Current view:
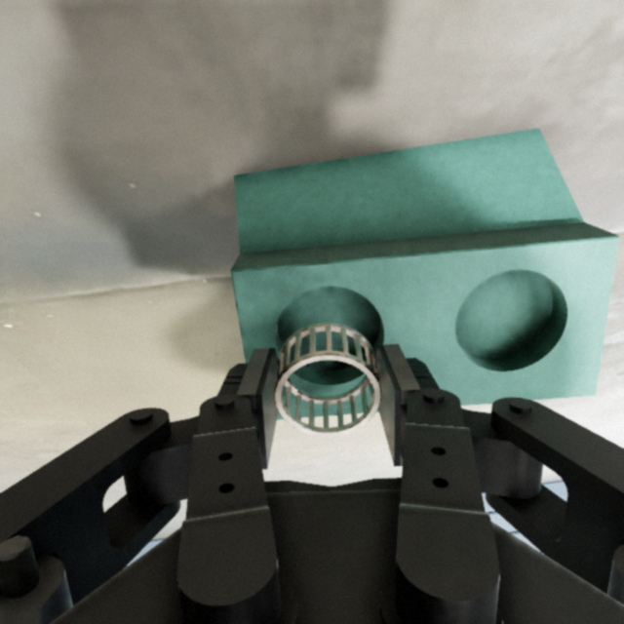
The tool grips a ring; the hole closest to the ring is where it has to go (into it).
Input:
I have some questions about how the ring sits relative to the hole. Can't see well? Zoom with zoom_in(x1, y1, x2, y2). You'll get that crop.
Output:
zoom_in(250, 240, 490, 480)
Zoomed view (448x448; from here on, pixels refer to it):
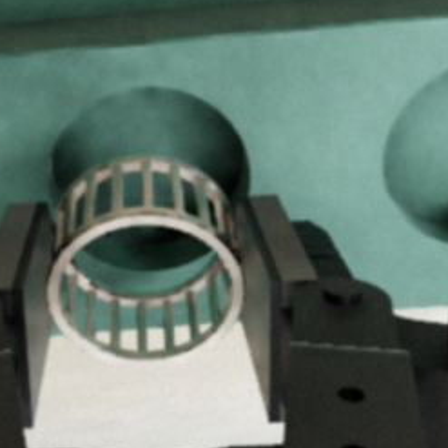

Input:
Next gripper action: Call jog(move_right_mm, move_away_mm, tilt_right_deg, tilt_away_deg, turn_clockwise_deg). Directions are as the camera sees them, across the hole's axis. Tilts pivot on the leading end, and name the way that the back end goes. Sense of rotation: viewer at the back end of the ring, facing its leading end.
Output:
jog(1.6, -6.1, 0, -8, 0)
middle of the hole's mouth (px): (148, 182)
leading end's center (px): (142, 230)
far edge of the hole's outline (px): (154, 271)
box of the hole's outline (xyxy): [47, 87, 250, 270]
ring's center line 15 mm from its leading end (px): (145, 283)
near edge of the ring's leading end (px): (137, 153)
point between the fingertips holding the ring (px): (144, 264)
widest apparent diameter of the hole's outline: 203 px
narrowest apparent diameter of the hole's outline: 184 px
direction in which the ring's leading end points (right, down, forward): [0.00, -0.51, 0.86]
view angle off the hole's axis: 25°
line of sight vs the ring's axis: 37°

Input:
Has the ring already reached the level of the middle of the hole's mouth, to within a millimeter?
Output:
no
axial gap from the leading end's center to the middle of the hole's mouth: 0.007 m
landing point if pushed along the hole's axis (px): (142, 212)
